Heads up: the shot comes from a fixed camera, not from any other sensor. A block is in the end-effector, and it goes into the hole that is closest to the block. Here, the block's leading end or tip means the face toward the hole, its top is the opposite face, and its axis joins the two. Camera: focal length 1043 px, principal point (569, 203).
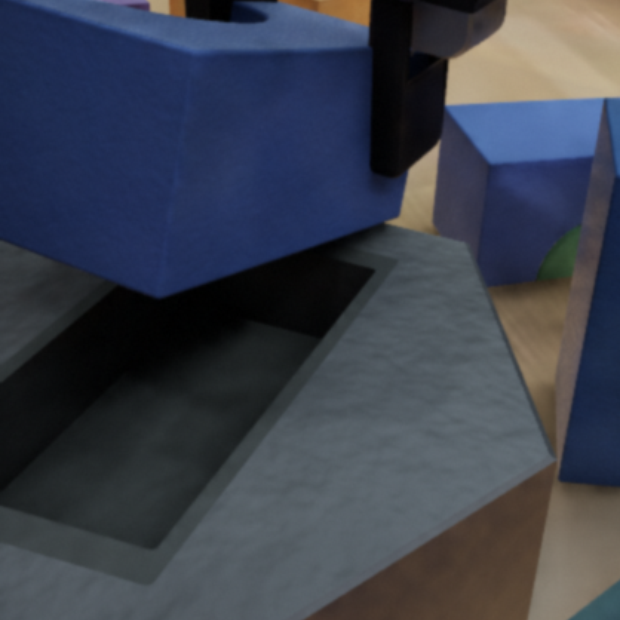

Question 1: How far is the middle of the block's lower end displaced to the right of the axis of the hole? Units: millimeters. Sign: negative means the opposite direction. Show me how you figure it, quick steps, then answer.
Leading end at (215, 222), hole at (177, 353)
Gap along the axis ≈ 10.0 mm
Pushed straight in, it lands at (215, 268)
Its miss has a component of 40.1 px to the right
Scale that way ≈ 6.0 px/mm
Offset = 40.1 / 6.0 = 6.7 mm
=> 6.7
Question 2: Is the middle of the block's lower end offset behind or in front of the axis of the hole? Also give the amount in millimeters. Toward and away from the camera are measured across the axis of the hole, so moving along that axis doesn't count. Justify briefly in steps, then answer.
Leading end at (215, 222), hole at (177, 353)
Gap along the axis ≈ 10.0 mm
Pushed straight in, it lands at (215, 268)
Its miss has a component of 82.6 px away from the viewer
Scale that way ≈ 3.23 px/mm
Offset = 82.6 / 3.23 = 25.6 mm
=> 25.6 mm behind
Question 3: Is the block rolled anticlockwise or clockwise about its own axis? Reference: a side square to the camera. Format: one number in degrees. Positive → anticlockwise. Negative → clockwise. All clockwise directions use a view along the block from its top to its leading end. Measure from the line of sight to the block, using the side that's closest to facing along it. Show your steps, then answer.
Across its leading end, its midline runs from (132, 193) to (302, 252)
Square to the camera, that would run from (105, 207) to (318, 236)
So it's rolled about 35° clockwise
=> -35
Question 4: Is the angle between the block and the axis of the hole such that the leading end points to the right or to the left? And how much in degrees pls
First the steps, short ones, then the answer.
Leading end at (215, 222)
30 mm back along its center line: (240, 62)
If it were straight, that would be at (212, 70)
The difference has a component of 28.4 px to the right
At about 6.06 px/mm, that's 28.4 / 6.06 = 4.7 mm
Its top leans asin(4.7 / 30) = 9° that way, so its leading end points to the left
=> 9 deg left
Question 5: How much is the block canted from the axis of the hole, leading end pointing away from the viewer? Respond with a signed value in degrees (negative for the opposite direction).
-12
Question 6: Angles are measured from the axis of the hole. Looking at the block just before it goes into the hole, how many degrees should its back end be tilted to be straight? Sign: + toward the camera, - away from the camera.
+12°
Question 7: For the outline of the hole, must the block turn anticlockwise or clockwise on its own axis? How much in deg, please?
9 deg anticlockwise
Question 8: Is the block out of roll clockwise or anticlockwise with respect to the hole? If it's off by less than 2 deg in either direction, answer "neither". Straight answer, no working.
clockwise
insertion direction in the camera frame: [-0.15, 0.87, 0.47]
